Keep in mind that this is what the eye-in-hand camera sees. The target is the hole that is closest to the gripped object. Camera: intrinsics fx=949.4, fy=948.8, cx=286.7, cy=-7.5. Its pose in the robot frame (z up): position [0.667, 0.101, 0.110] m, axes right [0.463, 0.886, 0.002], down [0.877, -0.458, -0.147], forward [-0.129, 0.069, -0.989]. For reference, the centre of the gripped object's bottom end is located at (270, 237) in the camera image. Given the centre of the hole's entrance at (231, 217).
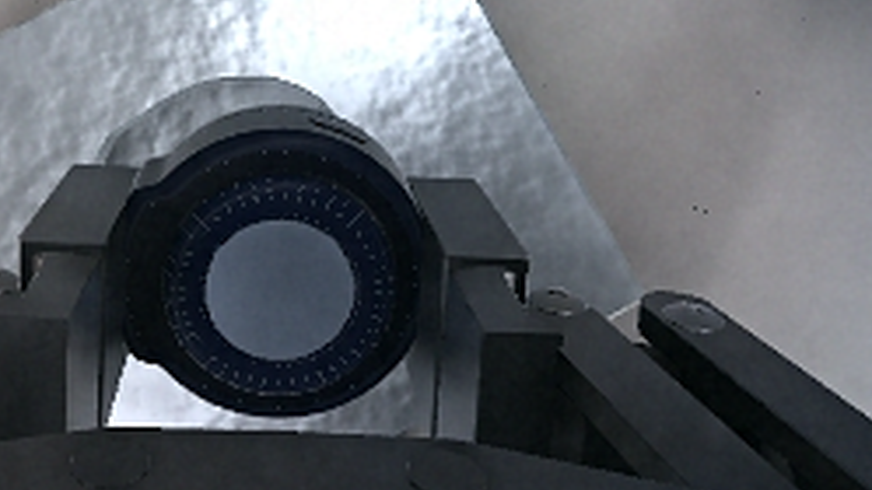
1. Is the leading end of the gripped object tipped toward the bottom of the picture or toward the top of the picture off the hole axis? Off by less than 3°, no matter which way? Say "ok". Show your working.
Leading end at (270, 237)
10 mm back along its center line: (270, 280)
If it were straight, that would be at (268, 248)
The difference has a component of 32.1 px toward the bottom of the picture
At about 10.89 px/mm, that's 32.1 / 10.89 = 2.9 mm
Its rear end leans asin(2.9 / 10) = 17° that way, so its leading end points toward the top of the picture
So: up
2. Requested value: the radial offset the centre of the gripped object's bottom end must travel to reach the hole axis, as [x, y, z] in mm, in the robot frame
[-3.4, -3.2, 0.0]
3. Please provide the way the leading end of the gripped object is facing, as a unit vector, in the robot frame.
[-0.27, 0.13, -0.96]
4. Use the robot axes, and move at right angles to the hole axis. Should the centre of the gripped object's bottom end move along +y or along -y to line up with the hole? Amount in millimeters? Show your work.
Move right ≈ -4.4 mm, along [0.46, 0.89, 0.00]
Move toward the bottom of the picture ≈ -1.5 mm, along [0.89, -0.46, 0.00]
y: -4.4 × 0.89 + -1.5 × -0.46 = -3.2 mm
So: 3.2 mm -y
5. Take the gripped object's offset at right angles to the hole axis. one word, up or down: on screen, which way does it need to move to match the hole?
up
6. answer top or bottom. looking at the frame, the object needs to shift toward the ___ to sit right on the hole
top
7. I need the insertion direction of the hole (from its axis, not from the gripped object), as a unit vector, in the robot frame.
[0.00, 0.00, -1.00]
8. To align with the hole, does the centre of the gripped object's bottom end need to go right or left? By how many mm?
4.4 mm left
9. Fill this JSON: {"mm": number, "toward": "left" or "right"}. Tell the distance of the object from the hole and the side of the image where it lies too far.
{"mm": 4.4, "toward": "right"}
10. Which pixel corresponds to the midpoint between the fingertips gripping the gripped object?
(270, 260)
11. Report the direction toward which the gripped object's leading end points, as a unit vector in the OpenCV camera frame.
[-0.01, -0.15, 0.99]
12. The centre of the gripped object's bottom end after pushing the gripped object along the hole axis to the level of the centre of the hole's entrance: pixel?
(271, 231)
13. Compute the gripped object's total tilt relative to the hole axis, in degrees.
17
